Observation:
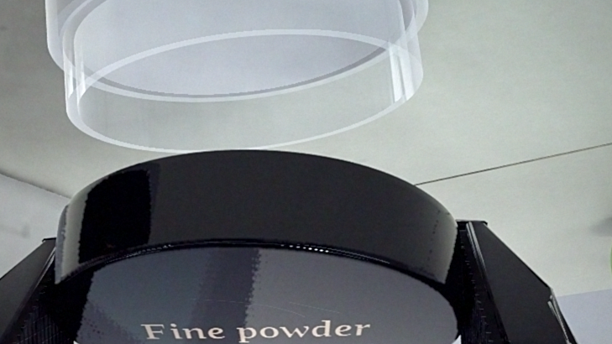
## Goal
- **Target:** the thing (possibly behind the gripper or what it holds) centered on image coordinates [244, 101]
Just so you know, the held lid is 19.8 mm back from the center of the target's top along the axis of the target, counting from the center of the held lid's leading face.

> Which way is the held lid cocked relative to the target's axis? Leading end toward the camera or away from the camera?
away
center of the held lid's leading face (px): [257, 245]
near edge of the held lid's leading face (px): [254, 147]
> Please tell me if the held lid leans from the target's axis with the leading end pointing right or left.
right
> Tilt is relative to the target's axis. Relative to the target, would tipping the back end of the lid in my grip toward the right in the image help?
Yes
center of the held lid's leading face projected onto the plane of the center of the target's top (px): [242, 104]
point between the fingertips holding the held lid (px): [259, 234]
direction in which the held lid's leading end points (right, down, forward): [0.05, -0.89, 0.46]
